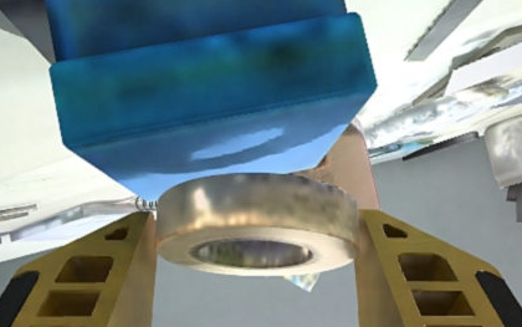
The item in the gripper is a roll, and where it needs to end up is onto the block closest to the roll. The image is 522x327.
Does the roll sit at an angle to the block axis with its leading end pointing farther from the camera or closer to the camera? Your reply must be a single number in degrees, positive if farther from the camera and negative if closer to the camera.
13
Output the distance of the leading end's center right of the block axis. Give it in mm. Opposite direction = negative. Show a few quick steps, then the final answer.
Leading end at x=257, y=209, block at x=228, y=161
Gap along the axis ≈ 16.4 mm
Pushed straight on, it lands at x=244, y=151
Its miss has a component of 18.2 px right
Scale that way ≈ 3.52 px/mm
Offset = 18.2 / 3.52 = 5.2 mm
Answer: 5.2
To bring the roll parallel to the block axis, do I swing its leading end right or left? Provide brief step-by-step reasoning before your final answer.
Leading end at x=257, y=209
10 mm back along its center line: x=256, y=244
If it were straight, that would be at x=264, y=245
The difference has a component of 8.3 px left
At about 3.72 px/mm, that's 8.3 / 3.72 = 2.2 mm
Its rear end leans asin(2.2 / 10) = 13° that way, so its leading end points right
Answer: left
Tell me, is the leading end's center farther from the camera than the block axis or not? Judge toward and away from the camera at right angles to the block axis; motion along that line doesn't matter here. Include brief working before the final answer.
Leading end at x=257, y=209, block at x=228, y=161
Gap along the axis ≈ 16.4 mm
Pushed straight on, it lands at x=244, y=151
Its miss has a component of 6.7 px closer to the camera
Scale that way ≈ 0.68 px/mm
Offset = 6.7 / 0.68 = 9.9 mm
Answer: no
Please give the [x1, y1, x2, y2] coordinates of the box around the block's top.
[64, 84, 385, 204]
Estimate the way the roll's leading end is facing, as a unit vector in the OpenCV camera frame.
[0.03, -0.95, 0.31]
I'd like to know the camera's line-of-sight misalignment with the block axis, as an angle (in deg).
79
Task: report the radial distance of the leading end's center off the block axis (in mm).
11.1
